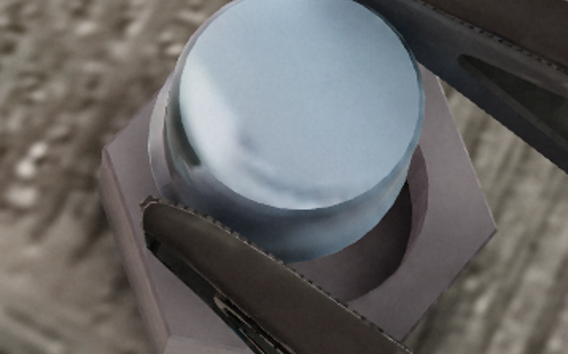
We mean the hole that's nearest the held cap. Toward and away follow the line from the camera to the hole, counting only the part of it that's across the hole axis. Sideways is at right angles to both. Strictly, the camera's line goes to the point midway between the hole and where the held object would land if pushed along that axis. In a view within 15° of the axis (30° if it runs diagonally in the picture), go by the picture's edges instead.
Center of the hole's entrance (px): (302, 188)
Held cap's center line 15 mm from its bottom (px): (294, 102)
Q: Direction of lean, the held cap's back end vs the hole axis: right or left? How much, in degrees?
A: 1° left
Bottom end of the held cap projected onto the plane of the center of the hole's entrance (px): (263, 182)
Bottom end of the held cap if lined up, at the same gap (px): (322, 147)
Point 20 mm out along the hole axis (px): (323, 146)
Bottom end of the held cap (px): (280, 141)
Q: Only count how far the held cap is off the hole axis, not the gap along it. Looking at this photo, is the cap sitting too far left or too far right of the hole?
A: It's sitting too far left.
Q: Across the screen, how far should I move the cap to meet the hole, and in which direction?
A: 5.3 mm to the right
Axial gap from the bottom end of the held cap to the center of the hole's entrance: 19.4 mm
